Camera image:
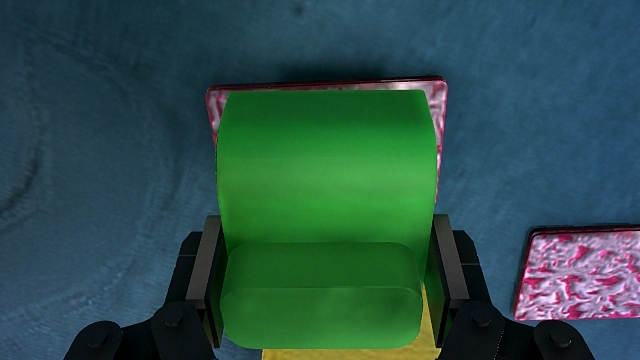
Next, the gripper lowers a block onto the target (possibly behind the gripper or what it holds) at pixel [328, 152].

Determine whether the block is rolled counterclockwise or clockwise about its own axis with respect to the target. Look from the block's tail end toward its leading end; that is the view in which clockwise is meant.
clockwise
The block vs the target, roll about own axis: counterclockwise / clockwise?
clockwise
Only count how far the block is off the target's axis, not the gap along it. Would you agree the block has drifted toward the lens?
Yes
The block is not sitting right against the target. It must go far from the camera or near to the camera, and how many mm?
Far from the camera, by 7 mm.
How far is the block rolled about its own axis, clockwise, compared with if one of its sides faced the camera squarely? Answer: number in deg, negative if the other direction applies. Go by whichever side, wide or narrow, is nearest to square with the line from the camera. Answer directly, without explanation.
-0.8
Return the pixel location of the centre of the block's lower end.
(327, 166)
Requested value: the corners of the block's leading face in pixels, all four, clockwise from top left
(227, 90), (424, 88), (409, 230), (246, 231)
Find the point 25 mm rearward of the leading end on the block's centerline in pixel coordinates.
(326, 212)
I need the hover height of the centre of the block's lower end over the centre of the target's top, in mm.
19
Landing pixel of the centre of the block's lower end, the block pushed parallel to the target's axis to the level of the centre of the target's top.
(326, 137)
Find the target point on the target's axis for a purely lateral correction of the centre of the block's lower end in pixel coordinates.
(328, 181)
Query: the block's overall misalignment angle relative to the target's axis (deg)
1.0
